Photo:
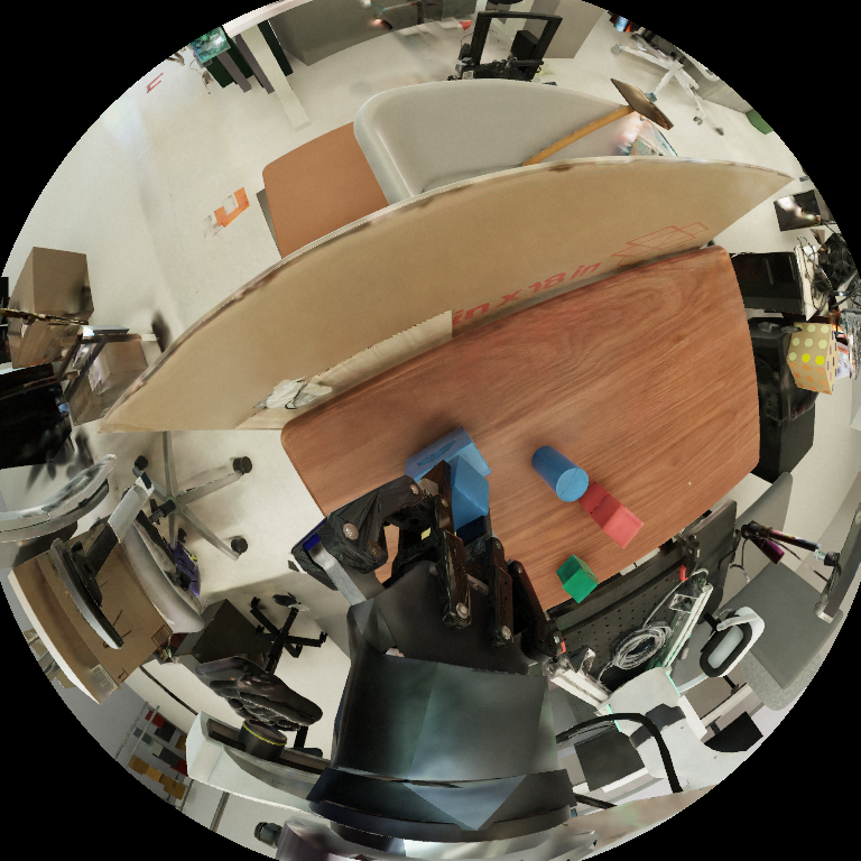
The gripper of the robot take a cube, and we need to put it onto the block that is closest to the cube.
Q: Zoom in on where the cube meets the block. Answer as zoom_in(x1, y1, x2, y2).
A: zoom_in(370, 360, 580, 570)
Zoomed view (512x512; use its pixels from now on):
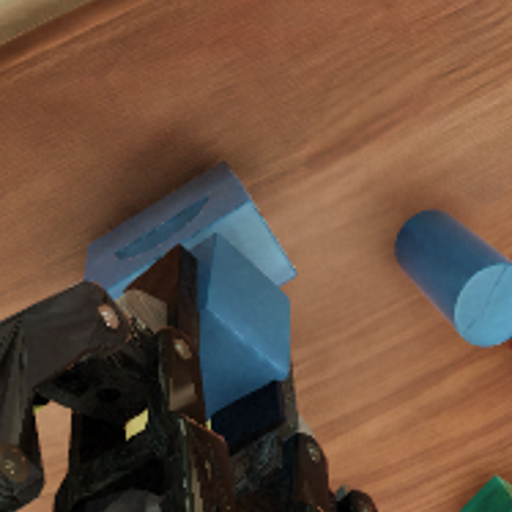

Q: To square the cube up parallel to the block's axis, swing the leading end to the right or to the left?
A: left

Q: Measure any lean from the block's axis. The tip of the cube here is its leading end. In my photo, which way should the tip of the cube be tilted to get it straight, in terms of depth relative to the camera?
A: Away from the camera

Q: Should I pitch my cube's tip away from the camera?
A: Yes.

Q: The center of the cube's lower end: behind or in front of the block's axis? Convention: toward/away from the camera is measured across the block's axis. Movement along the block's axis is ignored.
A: in front

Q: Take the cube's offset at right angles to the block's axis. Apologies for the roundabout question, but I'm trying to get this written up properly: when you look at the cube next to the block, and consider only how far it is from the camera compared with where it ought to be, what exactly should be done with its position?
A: Move it farther from the camera

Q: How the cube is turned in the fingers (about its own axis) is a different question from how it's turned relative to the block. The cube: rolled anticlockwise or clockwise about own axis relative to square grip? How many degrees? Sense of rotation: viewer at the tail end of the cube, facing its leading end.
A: 0 degrees

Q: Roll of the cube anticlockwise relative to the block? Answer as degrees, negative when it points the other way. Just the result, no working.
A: 12

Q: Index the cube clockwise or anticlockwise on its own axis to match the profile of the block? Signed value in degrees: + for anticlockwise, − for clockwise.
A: -12
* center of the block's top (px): (189, 291)
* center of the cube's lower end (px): (213, 292)
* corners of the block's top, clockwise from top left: (78, 305), (250, 198), (299, 276), (132, 376)
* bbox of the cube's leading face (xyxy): [136, 229, 292, 348]
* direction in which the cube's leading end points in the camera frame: [0.16, -0.52, 0.84]
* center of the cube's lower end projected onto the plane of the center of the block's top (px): (204, 258)
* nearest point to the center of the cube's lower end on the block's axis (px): (197, 328)
